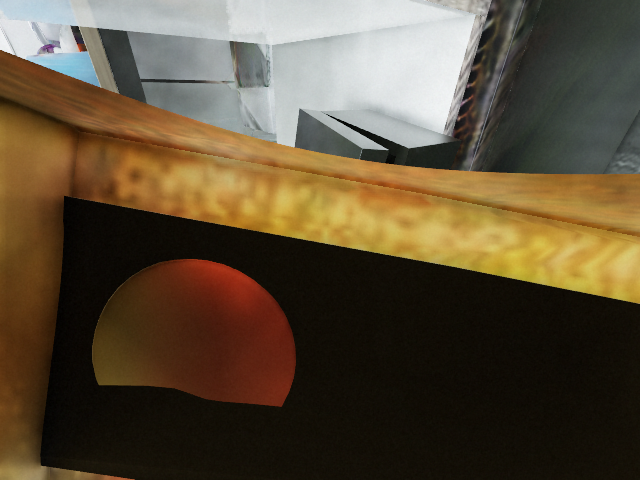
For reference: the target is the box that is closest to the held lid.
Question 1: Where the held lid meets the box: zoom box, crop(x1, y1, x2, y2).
crop(260, 50, 530, 320)
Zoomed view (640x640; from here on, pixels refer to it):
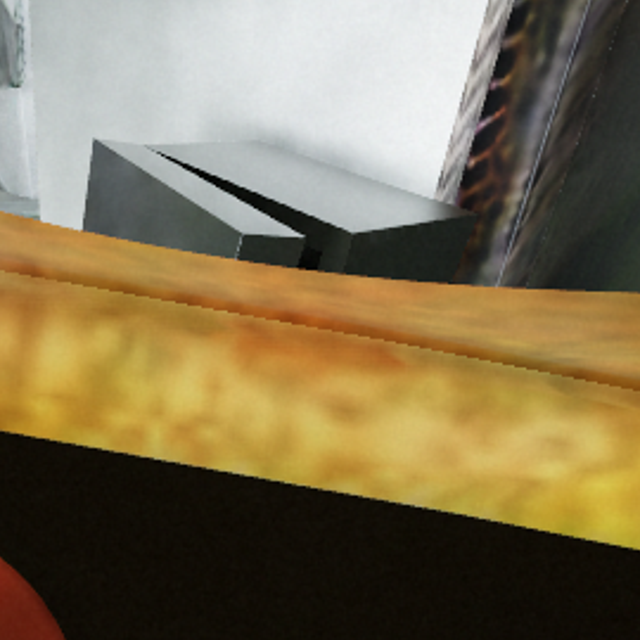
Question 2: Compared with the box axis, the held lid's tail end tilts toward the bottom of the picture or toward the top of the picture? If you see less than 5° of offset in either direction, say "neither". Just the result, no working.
Up
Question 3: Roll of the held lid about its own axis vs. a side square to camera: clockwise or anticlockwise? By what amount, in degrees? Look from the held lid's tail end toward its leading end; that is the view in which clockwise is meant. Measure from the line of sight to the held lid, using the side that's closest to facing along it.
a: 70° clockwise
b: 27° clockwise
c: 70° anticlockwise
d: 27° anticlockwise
b
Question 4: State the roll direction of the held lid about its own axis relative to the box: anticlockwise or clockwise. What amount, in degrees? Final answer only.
0°
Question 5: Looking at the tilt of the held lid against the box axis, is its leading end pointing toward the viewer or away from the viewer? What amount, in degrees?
Toward, 5°
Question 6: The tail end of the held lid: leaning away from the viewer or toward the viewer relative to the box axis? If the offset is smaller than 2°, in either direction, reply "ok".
Away
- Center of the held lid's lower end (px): [173, 333]
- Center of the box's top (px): [205, 328]
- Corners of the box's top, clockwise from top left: [140, 143], [356, 232], [270, 516], [121, 382]
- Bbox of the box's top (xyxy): [121, 143, 356, 516]
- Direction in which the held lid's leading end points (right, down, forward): [0.89, -0.11, 0.44]
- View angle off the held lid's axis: 60°
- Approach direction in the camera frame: [0.83, -0.28, 0.49]
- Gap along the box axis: 13 mm
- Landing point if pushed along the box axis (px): [203, 326]
